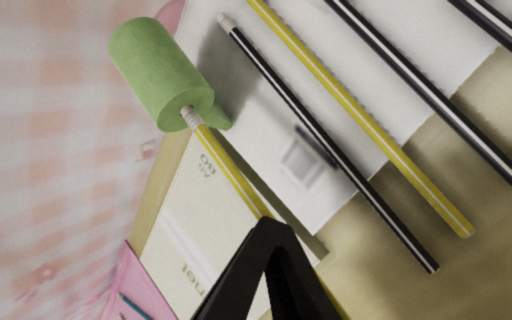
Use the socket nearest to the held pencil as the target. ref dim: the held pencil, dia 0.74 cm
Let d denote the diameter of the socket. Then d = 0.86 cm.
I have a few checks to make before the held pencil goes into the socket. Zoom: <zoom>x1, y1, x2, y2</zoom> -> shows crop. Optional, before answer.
<zoom>140, 80, 240, 180</zoom>
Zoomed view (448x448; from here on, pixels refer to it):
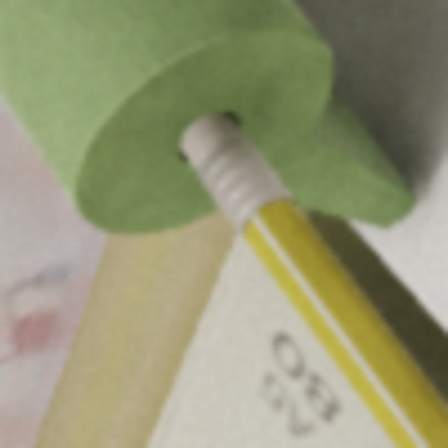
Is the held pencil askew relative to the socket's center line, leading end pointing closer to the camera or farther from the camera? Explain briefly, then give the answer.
Leading end at (203, 131)
30 mm back along its center line: (340, 315)
If it were straight, that would be at (344, 326)
The difference has a component of 10.3 px closer to the camera
At about 3.19 px/mm, that's 10.3 / 3.19 = 3.2 mm
Its rear end leans asin(3.2 / 30) = 6° that way, so its leading end points farther from the camera
=> Farther
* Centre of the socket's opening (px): (210, 137)
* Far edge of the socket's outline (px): (220, 152)
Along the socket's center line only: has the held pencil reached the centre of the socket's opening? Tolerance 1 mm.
Yes
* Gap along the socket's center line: 0.3 mm
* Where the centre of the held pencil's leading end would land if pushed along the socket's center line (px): (202, 129)
